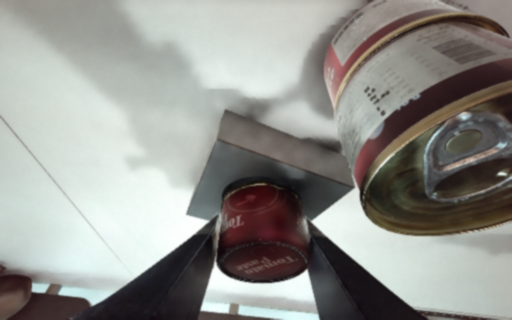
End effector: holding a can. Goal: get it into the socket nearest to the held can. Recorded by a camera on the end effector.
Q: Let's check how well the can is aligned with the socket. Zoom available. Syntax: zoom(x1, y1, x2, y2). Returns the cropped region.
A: zoom(160, 130, 330, 300)
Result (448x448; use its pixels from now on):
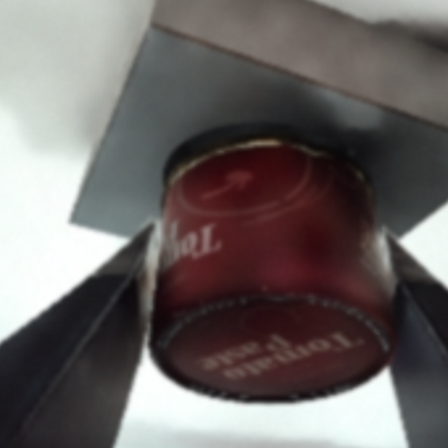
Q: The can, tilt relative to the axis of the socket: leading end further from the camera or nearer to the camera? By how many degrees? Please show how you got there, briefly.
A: If it were straight, the can would be seen about 58° from end-on
It's seen about 53° from end-on
Its back end leans 58 - 53 = 5° nearer to the camera, so its leading end points further from the camera
Final answer: further, 5°
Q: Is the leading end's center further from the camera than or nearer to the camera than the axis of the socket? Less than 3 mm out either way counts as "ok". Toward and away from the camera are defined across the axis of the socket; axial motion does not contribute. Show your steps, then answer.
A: Leading end at [267, 204], socket at [266, 189]
Gap along the axis ≈ 4.6 mm
Pushed straight in, it lands at [268, 189]
Its miss has a component of 0.0 px nearer to the camera
Scale that way ≈ 2.11 px/mm
Offset = 0.0 / 2.11 = 0.0 mm
Final answer: ok
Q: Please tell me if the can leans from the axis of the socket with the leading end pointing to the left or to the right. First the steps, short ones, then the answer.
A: Leading end at [267, 204]
30 mm back along its center line: [271, 316]
If it were straight, that would be at [261, 321]
The difference has a component of 9.8 px to the right
At about 4.54 px/mm, that's 9.8 / 4.54 = 2.2 mm
Its back end leans asin(2.2 / 30) = 4° that way, so its leading end points to the left
Final answer: left
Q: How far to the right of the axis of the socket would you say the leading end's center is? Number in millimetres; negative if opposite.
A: 0.5
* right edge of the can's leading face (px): [372, 205]
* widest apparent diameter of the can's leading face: 211 px
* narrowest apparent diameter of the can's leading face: 132 px
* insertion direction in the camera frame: [0.06, -0.72, 0.69]
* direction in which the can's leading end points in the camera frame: [-0.01, -0.65, 0.76]
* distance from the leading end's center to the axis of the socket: 0.5 mm
